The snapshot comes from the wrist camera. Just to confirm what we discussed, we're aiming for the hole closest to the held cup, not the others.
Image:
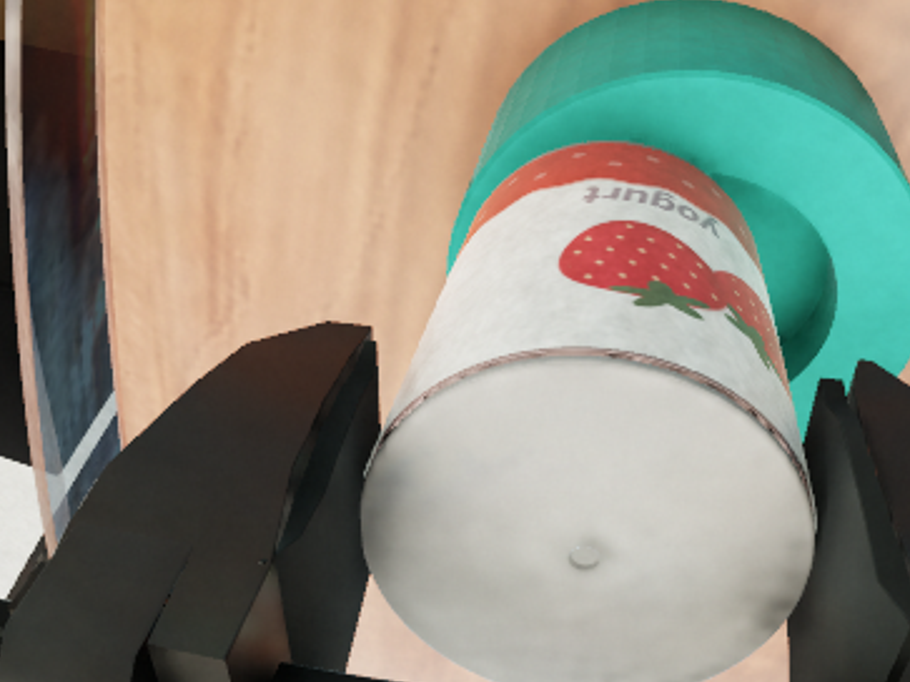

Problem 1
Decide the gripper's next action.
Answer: Swing the held cup's tail end 8° away from the camera, pivoting on its leading end. Move the held cup 12.2 mm right and 7.8 mm away from the camera. Then guide it straight in.
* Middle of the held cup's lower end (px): [610, 279]
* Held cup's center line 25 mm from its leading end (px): [602, 367]
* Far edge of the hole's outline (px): [681, 414]
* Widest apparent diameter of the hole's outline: 295 px
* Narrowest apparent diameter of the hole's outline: 243 px
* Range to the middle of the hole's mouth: 15.2 cm
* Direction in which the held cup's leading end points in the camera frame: [0.07, -0.47, 0.88]
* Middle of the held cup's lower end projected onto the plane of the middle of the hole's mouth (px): [612, 258]
